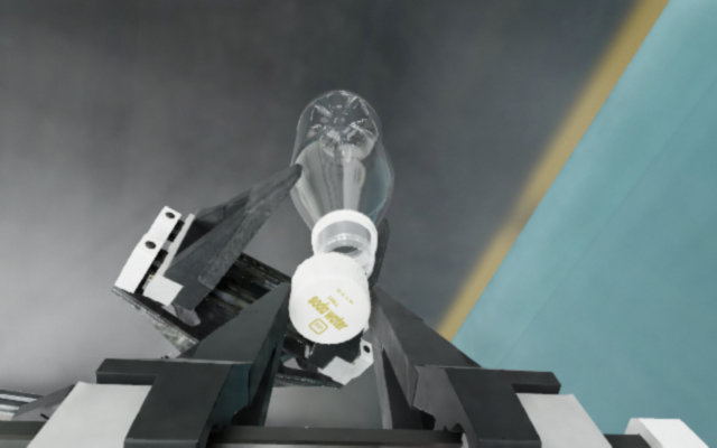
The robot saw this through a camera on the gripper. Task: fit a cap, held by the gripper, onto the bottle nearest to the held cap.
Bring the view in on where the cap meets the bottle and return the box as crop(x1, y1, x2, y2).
crop(260, 180, 420, 340)
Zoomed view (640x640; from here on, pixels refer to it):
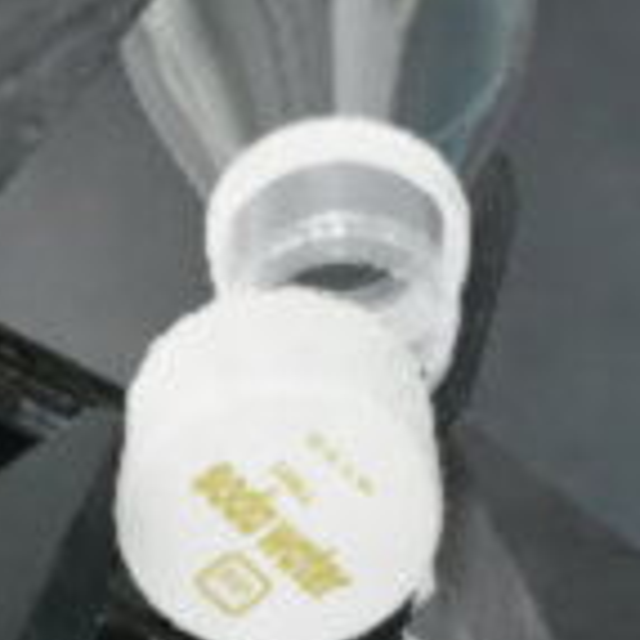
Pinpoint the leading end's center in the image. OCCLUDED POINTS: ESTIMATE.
[280, 421]
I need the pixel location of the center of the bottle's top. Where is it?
[343, 343]
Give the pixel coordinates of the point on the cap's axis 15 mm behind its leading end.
[280, 506]
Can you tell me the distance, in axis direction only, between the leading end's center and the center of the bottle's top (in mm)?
16.8 mm
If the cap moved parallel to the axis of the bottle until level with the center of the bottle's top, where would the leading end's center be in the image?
[280, 320]
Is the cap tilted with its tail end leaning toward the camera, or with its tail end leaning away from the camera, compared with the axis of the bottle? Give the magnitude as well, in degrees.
toward, 9.3°
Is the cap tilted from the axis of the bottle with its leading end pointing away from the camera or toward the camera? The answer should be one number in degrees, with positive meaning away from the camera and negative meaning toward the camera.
9.3
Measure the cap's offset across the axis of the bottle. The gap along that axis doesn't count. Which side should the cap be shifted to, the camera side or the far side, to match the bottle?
The far side, 3.4 mm.
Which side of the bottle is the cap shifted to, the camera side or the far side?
The camera side, 3.4 mm.
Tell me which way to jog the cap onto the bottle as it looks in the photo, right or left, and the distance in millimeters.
Right, 6.8 millimeters
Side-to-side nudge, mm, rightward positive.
6.8 mm
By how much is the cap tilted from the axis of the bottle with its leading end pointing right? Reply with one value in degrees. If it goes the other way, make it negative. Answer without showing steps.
-0.6
